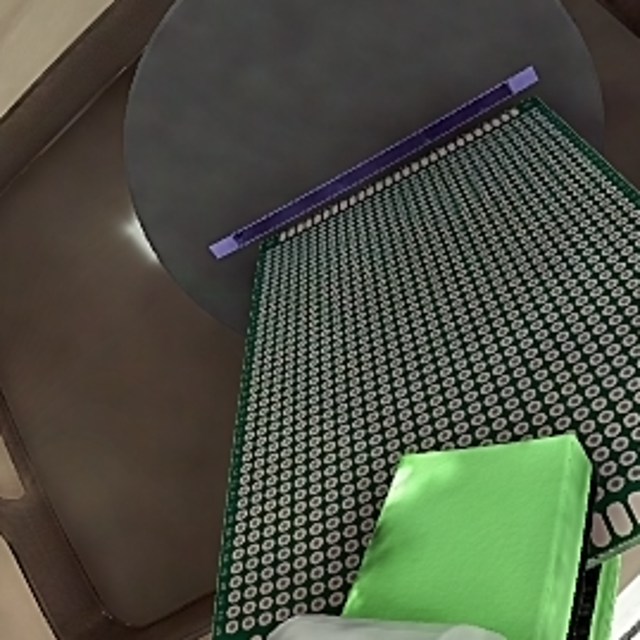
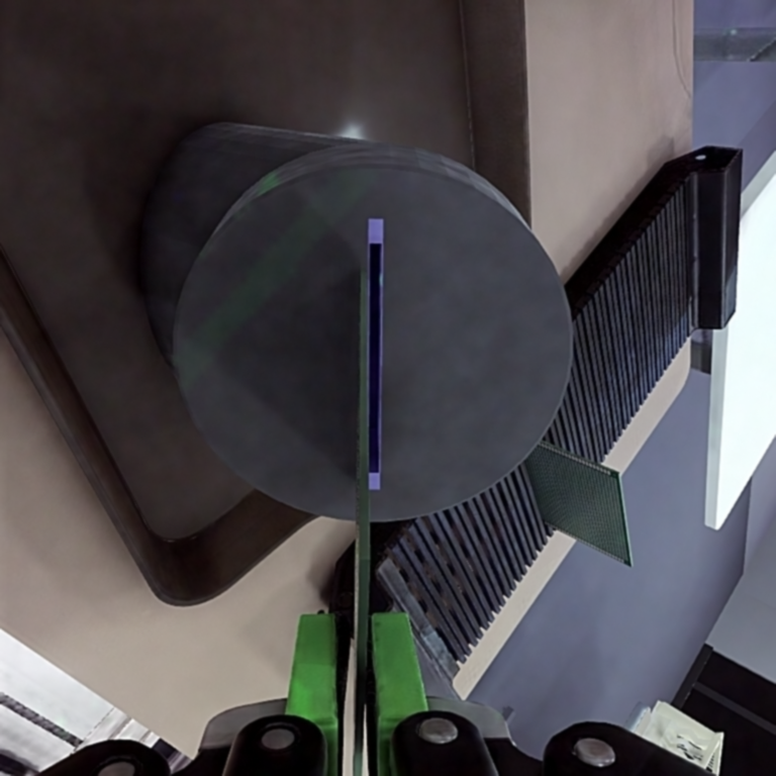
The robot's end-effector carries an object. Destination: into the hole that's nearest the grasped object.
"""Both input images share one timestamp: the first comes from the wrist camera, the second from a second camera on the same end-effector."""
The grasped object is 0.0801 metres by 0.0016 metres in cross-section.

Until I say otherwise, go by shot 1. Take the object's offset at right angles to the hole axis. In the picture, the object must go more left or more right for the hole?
More left
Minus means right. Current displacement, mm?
-6.5 mm
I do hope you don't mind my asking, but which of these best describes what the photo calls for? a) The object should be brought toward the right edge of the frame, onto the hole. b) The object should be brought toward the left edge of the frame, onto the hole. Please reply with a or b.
b
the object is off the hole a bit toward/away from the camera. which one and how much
away, 2.6 mm
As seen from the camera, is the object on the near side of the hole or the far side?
far
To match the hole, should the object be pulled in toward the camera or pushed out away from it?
Pulled in
